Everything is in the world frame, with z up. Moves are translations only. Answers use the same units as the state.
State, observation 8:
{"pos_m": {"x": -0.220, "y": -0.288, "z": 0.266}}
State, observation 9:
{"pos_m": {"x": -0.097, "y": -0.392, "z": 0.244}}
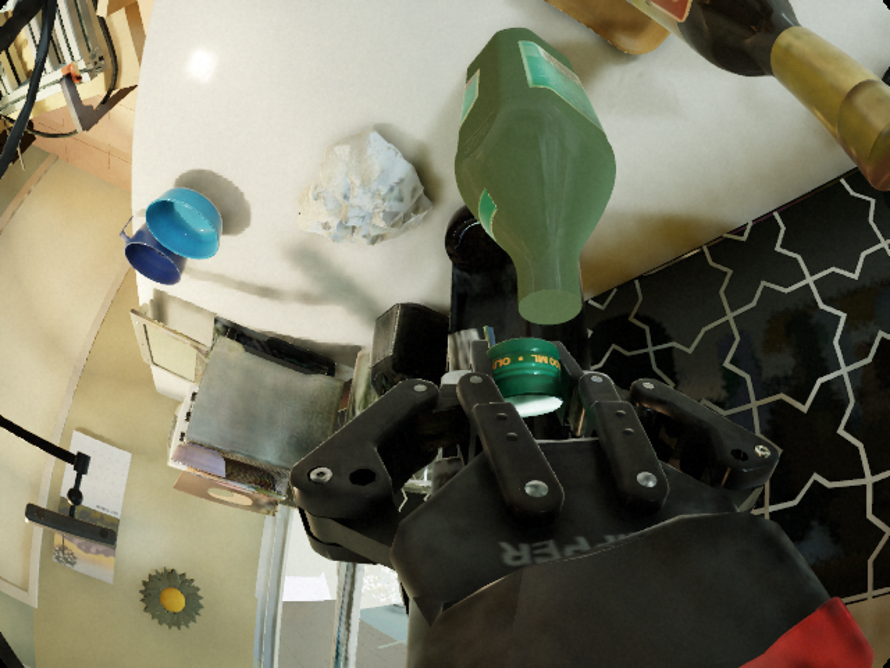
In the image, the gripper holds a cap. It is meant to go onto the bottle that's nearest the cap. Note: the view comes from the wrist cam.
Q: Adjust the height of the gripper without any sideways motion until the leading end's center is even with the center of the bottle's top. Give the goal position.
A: {"x": -0.097, "y": -0.392, "z": 0.233}

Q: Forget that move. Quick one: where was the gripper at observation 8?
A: {"x": -0.220, "y": -0.288, "z": 0.266}

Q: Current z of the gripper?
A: 0.244
